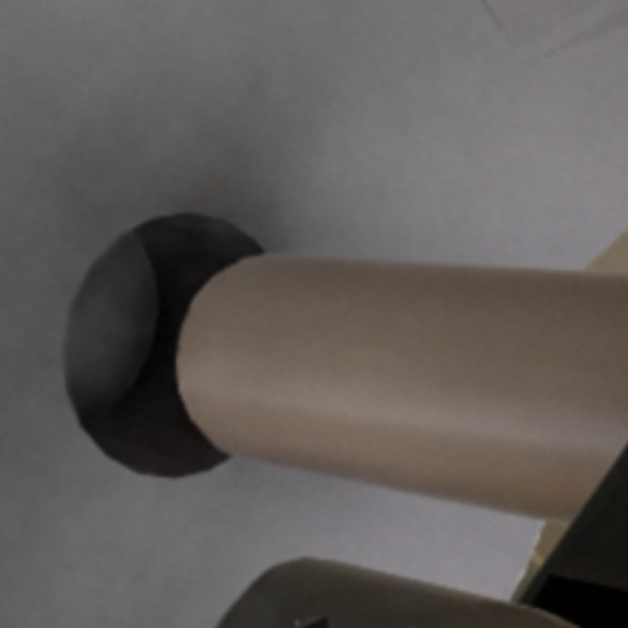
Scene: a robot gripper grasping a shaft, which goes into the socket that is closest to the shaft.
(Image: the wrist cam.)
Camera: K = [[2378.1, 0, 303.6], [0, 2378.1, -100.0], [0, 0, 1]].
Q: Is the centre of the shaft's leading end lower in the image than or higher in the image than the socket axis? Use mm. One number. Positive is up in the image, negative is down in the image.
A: 0.4
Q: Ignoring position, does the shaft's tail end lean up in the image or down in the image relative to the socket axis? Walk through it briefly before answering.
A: Leading end at (259, 356)
30 mm back along its center line: (578, 397)
If it were straight, that would be at (574, 434)
The difference has a component of 36.6 px up in the image
At about 20.94 px/mm, that's 36.6 / 20.94 = 1.7 mm
Its tail end leans asin(1.7 / 30) = 3° that way, so its leading end points down in the image
=> Up
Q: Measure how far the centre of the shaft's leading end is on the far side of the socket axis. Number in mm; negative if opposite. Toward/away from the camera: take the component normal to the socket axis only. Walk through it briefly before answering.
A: Leading end at (259, 356), socket at (181, 344)
Gap along the axis ≈ 5.9 mm
Pushed straight in, it lands at (209, 344)
Its miss has a component of 27.4 px farther from the camera
Scale that way ≈ 14.15 px/mm
Offset = 27.4 / 14.15 = 1.9 mm
=> 1.9
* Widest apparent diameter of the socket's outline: 266 px
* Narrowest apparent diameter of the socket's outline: 226 px
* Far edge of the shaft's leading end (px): (342, 377)
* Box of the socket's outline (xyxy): [62, 212, 293, 477]
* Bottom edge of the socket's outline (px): (148, 477)
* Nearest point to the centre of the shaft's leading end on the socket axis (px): (230, 357)
